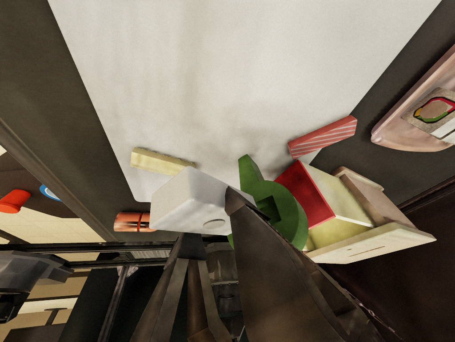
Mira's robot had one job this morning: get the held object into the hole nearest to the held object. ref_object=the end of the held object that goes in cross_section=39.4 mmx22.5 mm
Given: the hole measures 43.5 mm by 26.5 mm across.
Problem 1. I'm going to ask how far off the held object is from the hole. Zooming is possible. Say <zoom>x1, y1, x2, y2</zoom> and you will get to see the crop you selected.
<zoom>180, 120, 340, 280</zoom>
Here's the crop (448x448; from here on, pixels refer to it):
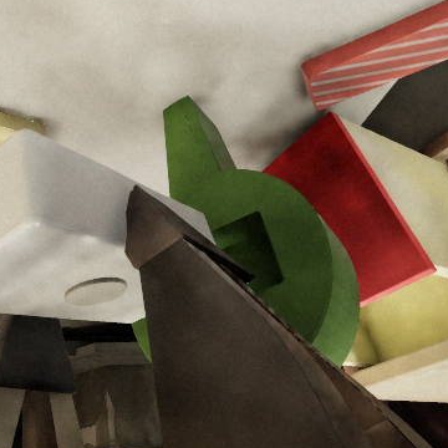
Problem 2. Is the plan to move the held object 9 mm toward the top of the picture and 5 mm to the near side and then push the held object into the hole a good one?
Not yet. Tilt the held object's rear end 8° toward the top of the picture and 7° to the far side, pivoting on its leading end. Turn it 3° clockwise, as seen from its rear end. Then make that move, and guide it straight in.
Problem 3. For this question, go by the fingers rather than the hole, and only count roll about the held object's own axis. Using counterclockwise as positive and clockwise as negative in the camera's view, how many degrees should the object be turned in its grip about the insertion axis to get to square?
+10°
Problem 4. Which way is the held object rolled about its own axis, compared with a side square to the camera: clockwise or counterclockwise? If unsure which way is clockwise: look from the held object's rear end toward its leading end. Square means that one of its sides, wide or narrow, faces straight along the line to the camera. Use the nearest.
counterclockwise
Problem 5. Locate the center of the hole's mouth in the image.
(213, 266)
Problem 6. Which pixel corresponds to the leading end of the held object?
(168, 269)
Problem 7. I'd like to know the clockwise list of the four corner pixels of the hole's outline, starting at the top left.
(158, 254), (259, 209), (284, 281), (168, 323)
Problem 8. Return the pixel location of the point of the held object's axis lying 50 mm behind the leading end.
(59, 240)
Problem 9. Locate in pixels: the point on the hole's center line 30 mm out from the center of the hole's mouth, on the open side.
(166, 234)
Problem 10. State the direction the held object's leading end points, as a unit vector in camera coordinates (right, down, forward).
[0.60, 0.36, 0.72]
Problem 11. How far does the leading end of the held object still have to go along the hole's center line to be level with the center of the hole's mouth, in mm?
15 mm
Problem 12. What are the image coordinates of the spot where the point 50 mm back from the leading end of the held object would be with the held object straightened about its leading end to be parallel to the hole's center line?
(61, 206)
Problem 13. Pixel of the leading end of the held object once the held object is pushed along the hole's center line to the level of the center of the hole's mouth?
(191, 282)
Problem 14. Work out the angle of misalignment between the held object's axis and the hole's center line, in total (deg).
11°
